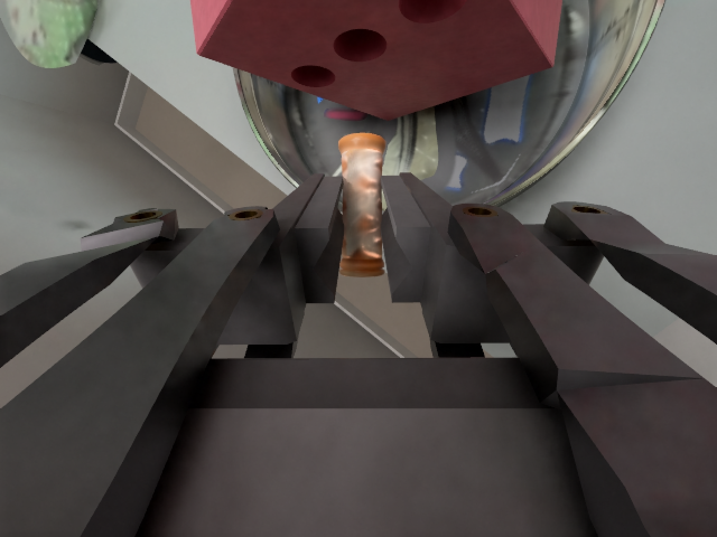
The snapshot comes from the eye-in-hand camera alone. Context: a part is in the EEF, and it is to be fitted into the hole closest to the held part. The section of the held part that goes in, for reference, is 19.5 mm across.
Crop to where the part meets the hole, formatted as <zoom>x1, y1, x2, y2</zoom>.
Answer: <zoom>160, 0, 550, 390</zoom>
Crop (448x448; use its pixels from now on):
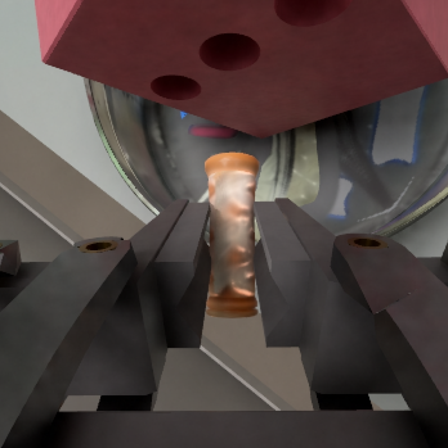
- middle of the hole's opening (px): (229, 53)
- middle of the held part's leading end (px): (232, 162)
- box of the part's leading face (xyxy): [204, 151, 259, 171]
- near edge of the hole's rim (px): (229, 33)
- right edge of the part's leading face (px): (259, 162)
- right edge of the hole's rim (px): (260, 53)
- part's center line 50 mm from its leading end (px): (232, 300)
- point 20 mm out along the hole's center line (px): (230, 120)
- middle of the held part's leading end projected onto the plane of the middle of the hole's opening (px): (231, 57)
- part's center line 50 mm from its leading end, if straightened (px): (232, 299)
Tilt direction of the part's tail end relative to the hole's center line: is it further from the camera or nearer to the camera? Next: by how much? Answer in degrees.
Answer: nearer, 6°
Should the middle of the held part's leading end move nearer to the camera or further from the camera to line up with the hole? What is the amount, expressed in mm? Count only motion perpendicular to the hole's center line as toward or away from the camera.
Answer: nearer, 1.8 mm
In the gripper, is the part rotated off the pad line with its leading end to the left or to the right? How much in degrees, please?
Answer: 0°
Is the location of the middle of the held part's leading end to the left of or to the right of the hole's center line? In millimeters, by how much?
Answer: right, 0.6 mm
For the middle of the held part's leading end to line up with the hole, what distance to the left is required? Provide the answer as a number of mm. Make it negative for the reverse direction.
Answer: +0.6
